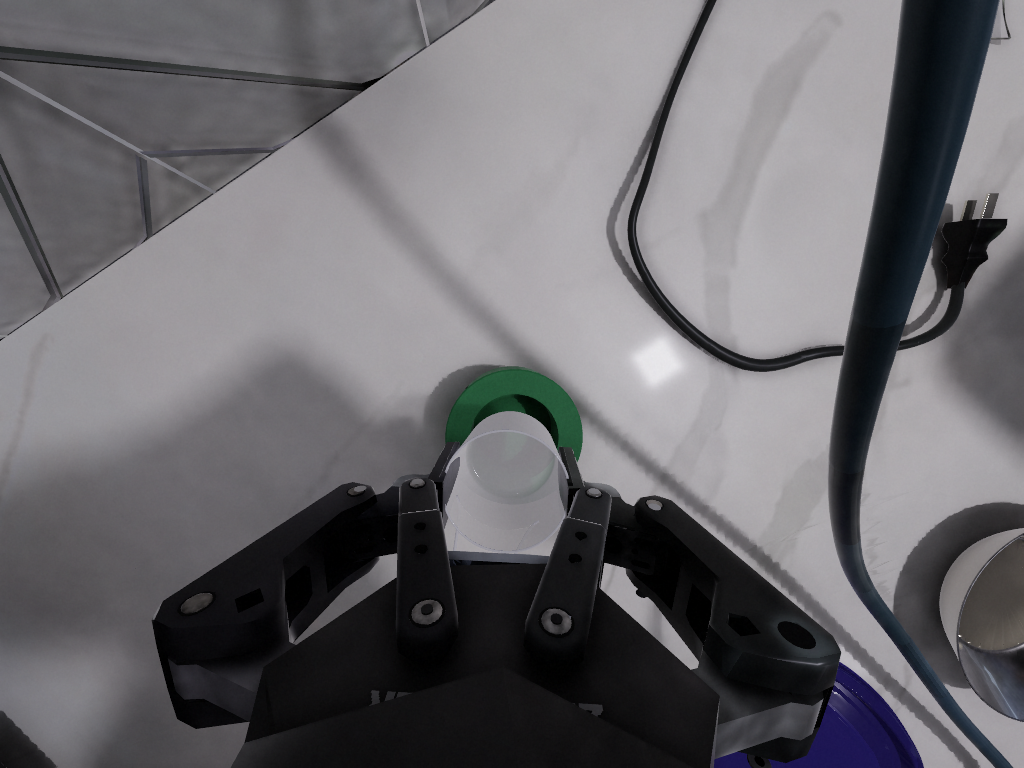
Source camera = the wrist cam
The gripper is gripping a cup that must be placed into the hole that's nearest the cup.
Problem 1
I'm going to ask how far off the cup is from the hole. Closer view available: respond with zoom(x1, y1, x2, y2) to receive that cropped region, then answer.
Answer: zoom(410, 330, 610, 530)
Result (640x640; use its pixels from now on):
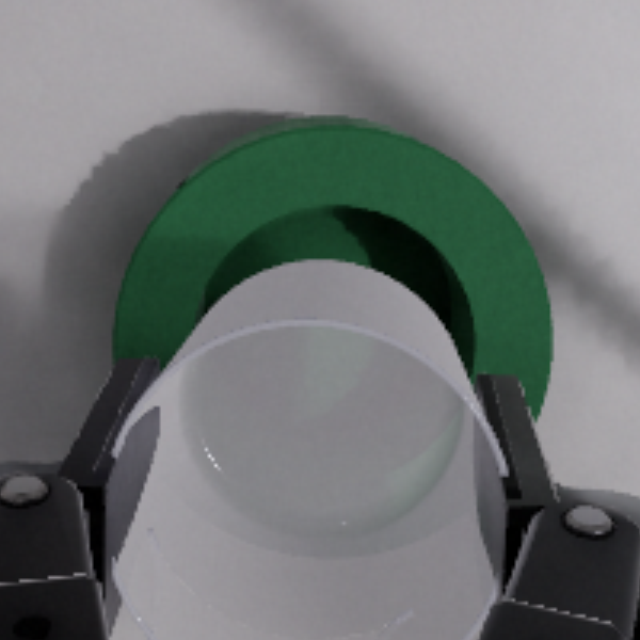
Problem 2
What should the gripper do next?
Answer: Swing the cup's tail end 4° to the right, pivoting on its leading end. Move the cup 0.26 cm to the right and 0.47 cm toward the top of the picture. Then slide it straight in.
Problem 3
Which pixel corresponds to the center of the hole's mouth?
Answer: (334,346)
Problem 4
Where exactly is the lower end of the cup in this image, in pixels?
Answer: (321,396)
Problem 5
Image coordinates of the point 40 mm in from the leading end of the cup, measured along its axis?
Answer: (309,494)
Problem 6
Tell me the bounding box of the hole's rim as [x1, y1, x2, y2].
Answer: [192, 205, 475, 484]
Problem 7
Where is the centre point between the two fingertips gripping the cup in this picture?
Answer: (317,424)
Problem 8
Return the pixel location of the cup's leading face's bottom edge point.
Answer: (322,529)
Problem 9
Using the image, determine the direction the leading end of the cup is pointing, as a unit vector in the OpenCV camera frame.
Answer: [0.03, -0.12, 0.99]
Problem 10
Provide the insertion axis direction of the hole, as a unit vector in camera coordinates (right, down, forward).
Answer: [-0.04, -0.09, 1.00]
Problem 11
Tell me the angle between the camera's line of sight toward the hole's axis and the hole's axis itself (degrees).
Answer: 13°
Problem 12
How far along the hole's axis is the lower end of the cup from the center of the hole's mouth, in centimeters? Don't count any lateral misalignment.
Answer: Can't tell exactly when looking along the axis: roughly 0.40 to 2.60 cm. A side view would settle it.
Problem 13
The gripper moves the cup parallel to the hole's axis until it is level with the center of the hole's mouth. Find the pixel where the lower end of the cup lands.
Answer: (319,374)
